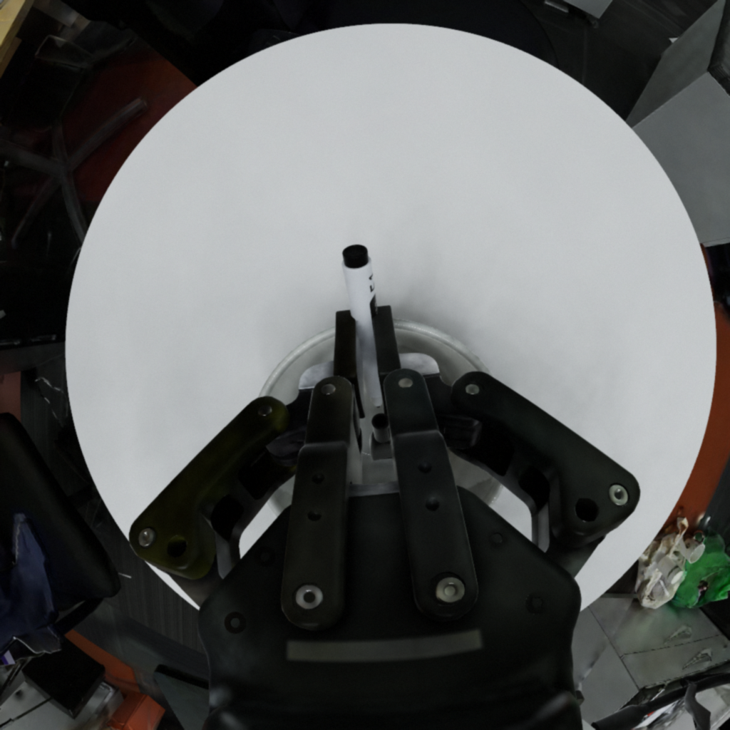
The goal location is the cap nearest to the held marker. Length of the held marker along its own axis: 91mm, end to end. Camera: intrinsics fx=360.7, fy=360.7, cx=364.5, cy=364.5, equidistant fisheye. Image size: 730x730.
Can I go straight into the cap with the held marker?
Not yet. Swing the held marker's back end 3° to the near side, pivoting on its leading end. Move the held marker 1.7 mm to the far side. Then slide it straight in.
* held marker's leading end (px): (378, 407)
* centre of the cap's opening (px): (380, 421)
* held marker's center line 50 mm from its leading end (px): (368, 338)
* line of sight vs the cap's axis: 28°
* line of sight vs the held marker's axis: 33°
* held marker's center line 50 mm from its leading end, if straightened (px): (368, 344)
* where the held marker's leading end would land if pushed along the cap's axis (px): (381, 423)
